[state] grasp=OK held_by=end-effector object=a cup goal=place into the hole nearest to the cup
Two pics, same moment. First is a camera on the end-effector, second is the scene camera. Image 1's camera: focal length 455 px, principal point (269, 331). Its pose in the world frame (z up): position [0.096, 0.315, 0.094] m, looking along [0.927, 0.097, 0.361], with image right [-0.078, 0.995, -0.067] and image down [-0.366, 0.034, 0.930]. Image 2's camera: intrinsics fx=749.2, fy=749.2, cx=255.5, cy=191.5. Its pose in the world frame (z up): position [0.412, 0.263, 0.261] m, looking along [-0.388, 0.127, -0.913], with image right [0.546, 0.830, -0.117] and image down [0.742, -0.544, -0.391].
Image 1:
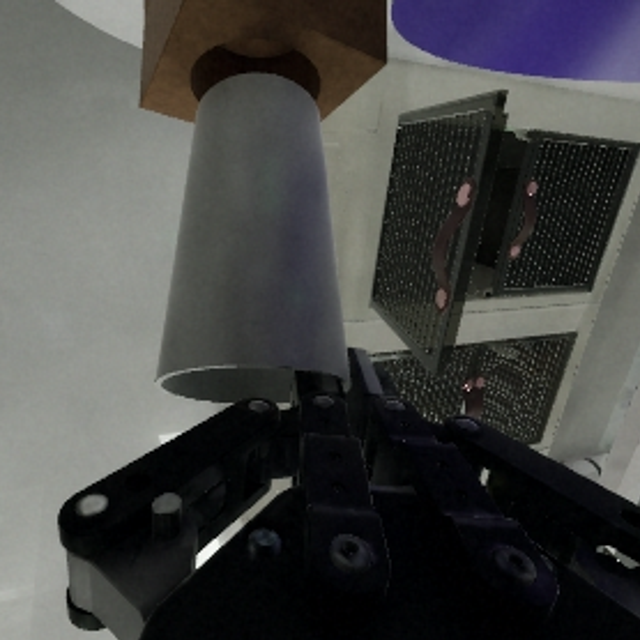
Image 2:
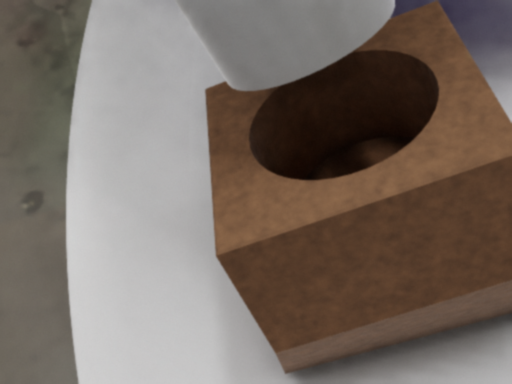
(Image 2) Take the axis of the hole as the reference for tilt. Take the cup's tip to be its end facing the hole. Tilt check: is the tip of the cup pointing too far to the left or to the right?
right

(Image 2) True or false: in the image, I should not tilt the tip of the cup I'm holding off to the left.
False

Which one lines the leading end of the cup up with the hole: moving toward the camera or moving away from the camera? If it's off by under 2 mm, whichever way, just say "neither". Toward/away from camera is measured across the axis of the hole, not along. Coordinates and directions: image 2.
Toward

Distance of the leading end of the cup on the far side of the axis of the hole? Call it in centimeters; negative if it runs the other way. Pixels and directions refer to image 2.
0.73

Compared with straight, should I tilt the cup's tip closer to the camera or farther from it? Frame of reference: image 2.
Farther from the camera.

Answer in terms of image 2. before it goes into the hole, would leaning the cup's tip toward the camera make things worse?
yes

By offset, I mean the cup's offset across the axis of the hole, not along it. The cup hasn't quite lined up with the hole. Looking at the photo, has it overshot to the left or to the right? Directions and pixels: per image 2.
It has overshot to the left.

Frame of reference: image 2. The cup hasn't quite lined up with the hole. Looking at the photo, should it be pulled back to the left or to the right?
It should be pulled back to the right.
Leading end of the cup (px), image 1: (258, 125)
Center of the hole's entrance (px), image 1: (255, 88)
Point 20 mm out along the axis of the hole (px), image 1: (254, 130)
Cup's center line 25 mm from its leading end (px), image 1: (257, 175)
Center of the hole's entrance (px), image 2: (340, 110)
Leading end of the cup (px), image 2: (308, 39)
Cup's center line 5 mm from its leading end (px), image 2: (300, 23)
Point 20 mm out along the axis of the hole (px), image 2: (319, 55)
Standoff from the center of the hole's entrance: 2.18 cm
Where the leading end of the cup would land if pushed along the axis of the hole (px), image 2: (330, 98)
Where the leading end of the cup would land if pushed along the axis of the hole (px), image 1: (259, 77)
